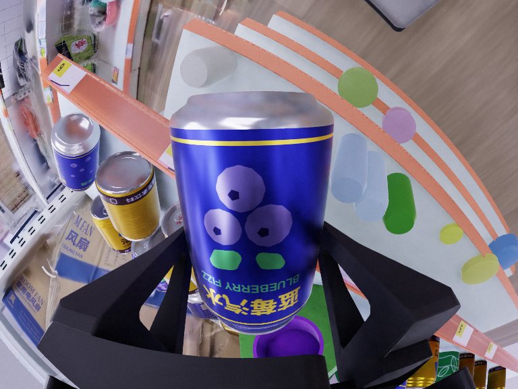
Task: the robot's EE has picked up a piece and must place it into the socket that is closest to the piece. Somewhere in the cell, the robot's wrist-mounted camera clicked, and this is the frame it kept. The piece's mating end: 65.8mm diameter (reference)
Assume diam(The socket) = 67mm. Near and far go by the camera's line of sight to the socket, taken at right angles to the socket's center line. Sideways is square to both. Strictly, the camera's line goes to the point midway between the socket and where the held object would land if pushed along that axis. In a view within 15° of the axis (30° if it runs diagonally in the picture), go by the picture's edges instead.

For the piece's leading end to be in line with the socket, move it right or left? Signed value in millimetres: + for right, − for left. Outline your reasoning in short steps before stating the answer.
Leading end at (255, 299), socket at (287, 346)
Gap along the axis ≈ 116.9 mm
Pushed straight in, it lands at (286, 346)
Its miss has a component of 0.8 px left
Scale that way ≈ 0.96 px/mm
Offset = 0.8 / 0.96 = 0.8 mm
Answer: 0.8
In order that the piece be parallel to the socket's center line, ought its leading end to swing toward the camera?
no
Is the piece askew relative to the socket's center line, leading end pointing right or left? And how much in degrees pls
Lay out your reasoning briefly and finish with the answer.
Leading end at (255, 299)
50 mm back along its center line: (253, 235)
If it were straight, that would be at (226, 250)
The difference has a component of 32.1 px right
At about 2.05 px/mm, that's 32.1 / 2.05 = 15.7 mm
Its back end leans asin(15.7 / 50) = 18° that way, so its leading end points left
Answer: left, 18°
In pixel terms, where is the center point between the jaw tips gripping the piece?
(253, 232)
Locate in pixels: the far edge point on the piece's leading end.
(239, 273)
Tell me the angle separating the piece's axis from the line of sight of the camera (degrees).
39°
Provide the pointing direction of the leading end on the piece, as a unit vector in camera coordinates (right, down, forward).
[0.01, 0.91, 0.41]
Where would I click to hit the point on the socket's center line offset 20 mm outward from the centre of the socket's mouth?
(284, 341)
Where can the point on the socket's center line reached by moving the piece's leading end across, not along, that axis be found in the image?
(256, 298)
